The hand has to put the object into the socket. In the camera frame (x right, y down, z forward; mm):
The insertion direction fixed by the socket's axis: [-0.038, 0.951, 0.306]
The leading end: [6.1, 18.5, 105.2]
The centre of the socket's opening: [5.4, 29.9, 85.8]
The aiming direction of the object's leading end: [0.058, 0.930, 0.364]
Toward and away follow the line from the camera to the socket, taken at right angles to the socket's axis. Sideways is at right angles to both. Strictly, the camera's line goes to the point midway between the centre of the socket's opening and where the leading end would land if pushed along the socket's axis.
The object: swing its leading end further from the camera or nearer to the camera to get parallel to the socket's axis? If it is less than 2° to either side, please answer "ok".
nearer
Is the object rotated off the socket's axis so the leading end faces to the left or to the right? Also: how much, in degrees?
right, 5.2°
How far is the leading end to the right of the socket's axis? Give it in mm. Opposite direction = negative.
-1.6
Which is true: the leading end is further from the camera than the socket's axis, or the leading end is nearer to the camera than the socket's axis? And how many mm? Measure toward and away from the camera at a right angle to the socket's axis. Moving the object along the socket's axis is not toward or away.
further, 21.9 mm
